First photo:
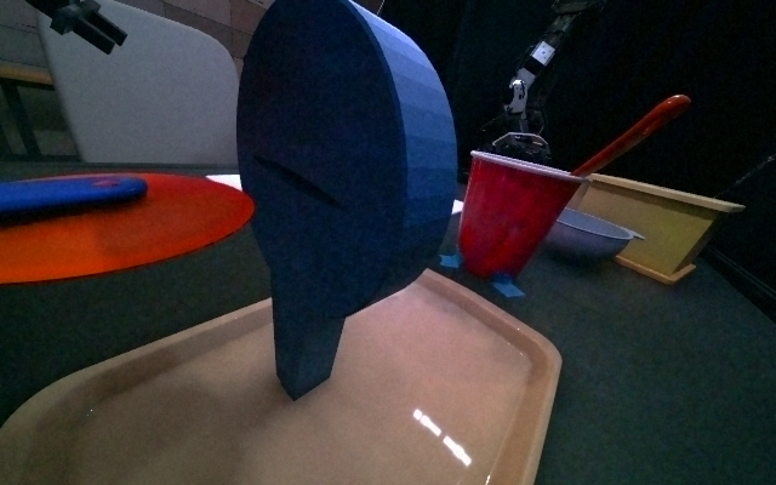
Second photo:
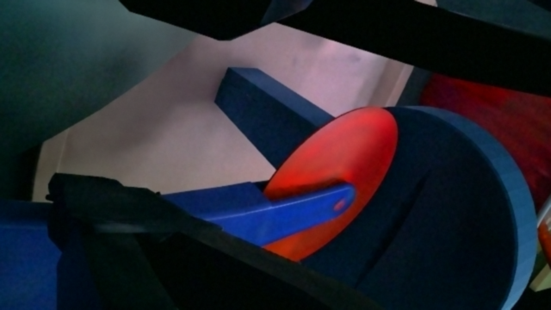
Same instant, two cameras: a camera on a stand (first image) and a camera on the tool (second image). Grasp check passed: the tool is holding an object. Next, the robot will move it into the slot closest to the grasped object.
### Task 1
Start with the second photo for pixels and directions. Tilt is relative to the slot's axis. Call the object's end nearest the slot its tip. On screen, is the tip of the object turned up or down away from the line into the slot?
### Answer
down
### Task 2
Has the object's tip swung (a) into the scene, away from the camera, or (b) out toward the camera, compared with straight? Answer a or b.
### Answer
b
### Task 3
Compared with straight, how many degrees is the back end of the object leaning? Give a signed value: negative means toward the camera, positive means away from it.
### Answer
+2°
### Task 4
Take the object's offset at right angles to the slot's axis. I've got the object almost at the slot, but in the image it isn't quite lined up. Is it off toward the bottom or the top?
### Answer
top
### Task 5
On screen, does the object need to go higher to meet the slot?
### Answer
No
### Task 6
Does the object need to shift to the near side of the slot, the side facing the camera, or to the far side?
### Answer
far
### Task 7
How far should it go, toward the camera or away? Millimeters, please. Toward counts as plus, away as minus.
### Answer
-5.6 mm
